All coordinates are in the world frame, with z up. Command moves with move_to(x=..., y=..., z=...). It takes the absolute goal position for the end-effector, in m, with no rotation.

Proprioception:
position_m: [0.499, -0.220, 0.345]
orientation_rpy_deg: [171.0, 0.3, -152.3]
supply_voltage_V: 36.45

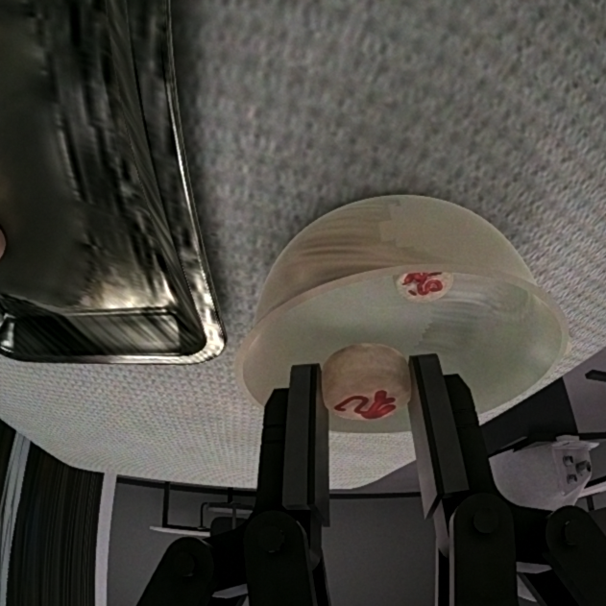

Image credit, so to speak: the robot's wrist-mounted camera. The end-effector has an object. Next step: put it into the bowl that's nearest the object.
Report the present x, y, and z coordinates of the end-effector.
[0.499, -0.220, 0.345]

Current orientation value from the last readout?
[171.0, 0.3, -152.3]

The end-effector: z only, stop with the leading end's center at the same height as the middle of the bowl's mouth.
move_to(x=0.499, y=-0.220, z=0.337)
